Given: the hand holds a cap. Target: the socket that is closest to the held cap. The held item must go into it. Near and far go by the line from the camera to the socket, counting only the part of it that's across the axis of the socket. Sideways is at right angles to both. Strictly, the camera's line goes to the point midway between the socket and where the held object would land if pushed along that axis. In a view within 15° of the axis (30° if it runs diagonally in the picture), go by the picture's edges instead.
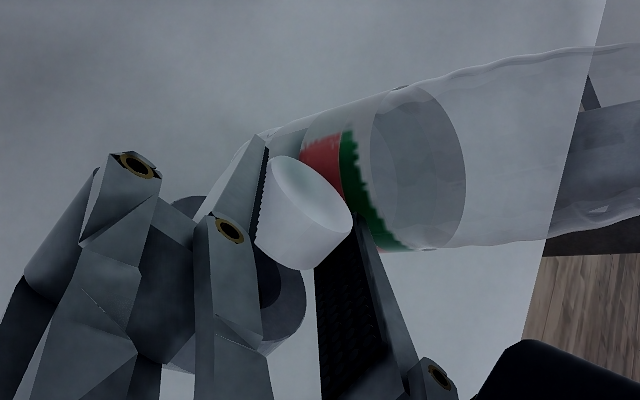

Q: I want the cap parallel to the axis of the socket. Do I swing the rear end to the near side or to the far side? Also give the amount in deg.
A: 5 degrees to the near side
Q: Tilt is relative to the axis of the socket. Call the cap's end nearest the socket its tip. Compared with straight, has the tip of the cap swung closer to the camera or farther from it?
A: closer
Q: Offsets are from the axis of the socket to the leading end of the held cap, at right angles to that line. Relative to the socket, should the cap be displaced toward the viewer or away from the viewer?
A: Away from the viewer
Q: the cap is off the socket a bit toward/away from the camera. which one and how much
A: toward, 2.0 mm
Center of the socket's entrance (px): (238, 262)
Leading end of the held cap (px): (276, 232)
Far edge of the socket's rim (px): (259, 241)
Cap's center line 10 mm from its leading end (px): (296, 211)
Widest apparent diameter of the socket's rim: 107 px
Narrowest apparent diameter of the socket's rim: 66 px
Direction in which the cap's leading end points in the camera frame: [-0.64, 0.67, 0.37]
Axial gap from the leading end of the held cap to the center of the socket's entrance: 20.9 mm
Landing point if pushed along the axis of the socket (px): (239, 269)
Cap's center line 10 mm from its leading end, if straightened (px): (295, 212)
